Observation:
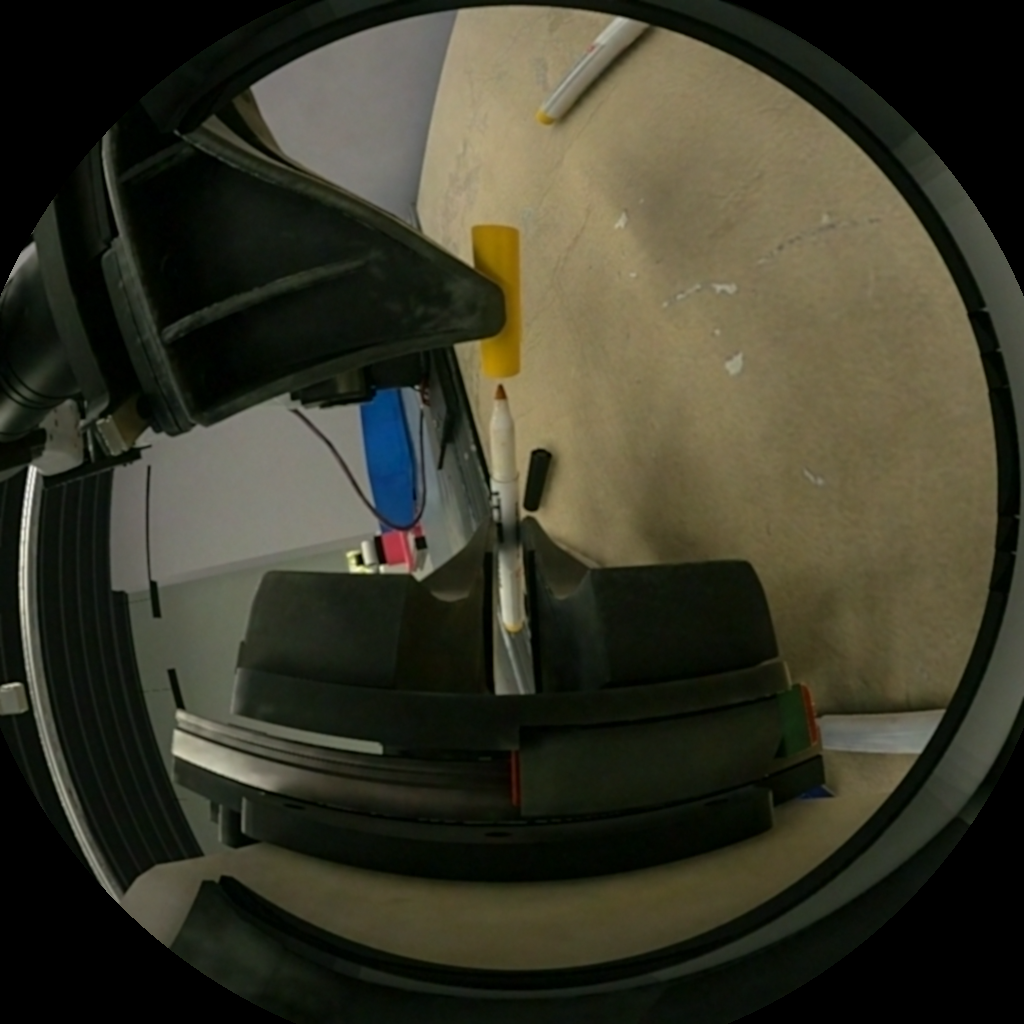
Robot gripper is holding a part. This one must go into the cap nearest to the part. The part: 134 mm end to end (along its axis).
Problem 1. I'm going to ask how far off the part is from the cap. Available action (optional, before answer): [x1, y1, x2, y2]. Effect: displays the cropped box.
[430, 340, 570, 480]
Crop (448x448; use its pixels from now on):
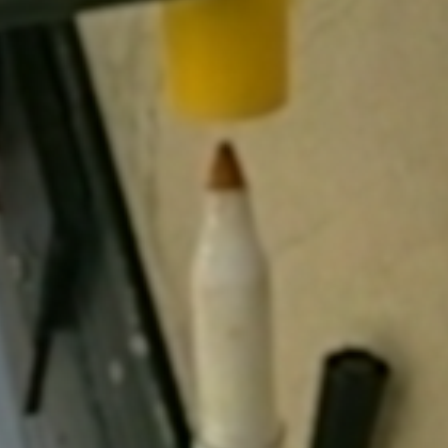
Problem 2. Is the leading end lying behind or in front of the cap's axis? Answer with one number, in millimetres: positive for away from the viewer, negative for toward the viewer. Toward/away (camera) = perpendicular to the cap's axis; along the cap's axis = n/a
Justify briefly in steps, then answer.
Leading end at (225, 140), cap at (229, 100)
Gap along the axis ≈ 4.9 mm
Pushed straight in, it lands at (222, 91)
Its miss has a component of 9.1 px away from the viewer
Scale that way ≈ 3.94 px/mm
Offset = 9.1 / 3.94 = 2.3 mm
Answer: 2.3
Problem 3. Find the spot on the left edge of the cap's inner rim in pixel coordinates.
(176, 103)
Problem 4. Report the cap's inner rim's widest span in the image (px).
105
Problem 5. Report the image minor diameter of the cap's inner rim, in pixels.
37
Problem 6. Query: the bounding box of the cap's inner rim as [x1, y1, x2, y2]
[177, 82, 282, 120]
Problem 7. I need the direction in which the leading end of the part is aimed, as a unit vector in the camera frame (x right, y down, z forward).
[-0.03, -0.73, -0.68]
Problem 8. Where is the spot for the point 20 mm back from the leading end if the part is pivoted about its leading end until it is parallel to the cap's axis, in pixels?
(235, 323)
